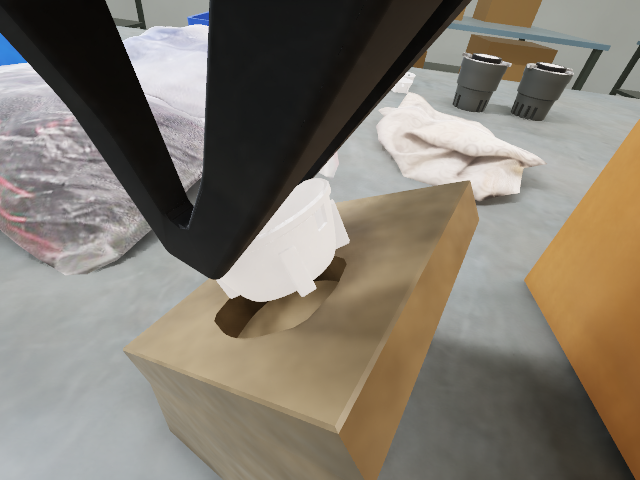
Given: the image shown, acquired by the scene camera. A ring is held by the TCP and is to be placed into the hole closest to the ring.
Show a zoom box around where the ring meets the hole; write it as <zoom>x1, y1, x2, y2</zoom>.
<zoom>180, 190, 450, 460</zoom>
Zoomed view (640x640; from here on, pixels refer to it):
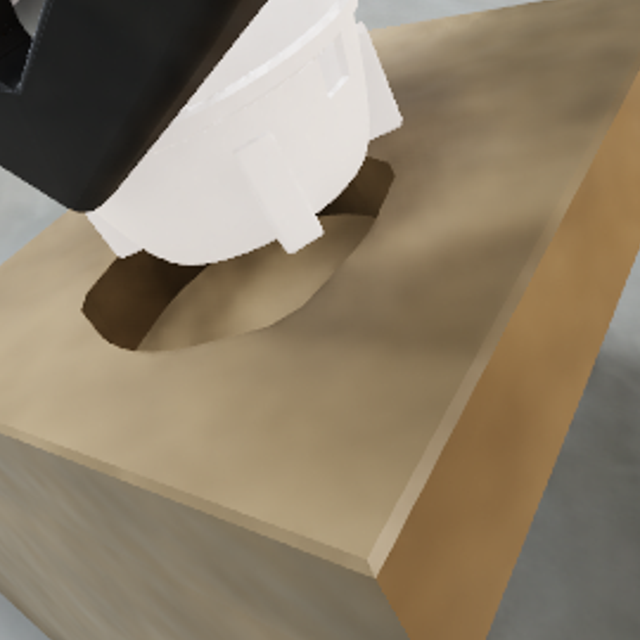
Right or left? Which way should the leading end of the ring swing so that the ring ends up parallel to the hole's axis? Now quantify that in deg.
2.2° left
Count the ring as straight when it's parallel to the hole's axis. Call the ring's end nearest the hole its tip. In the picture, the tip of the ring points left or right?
right
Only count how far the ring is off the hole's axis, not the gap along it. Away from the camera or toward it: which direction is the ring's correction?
Toward the camera.
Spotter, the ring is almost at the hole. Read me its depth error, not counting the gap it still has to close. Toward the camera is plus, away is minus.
-1.9 mm
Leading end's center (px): (260, 186)
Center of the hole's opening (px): (237, 236)
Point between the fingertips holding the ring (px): (154, 64)
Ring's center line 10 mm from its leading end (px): (219, 113)
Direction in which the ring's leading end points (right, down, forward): [0.42, 0.83, 0.37]
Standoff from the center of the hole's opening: 3.3 mm
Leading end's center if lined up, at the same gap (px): (224, 212)
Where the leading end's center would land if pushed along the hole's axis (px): (271, 209)
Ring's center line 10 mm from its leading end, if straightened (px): (222, 112)
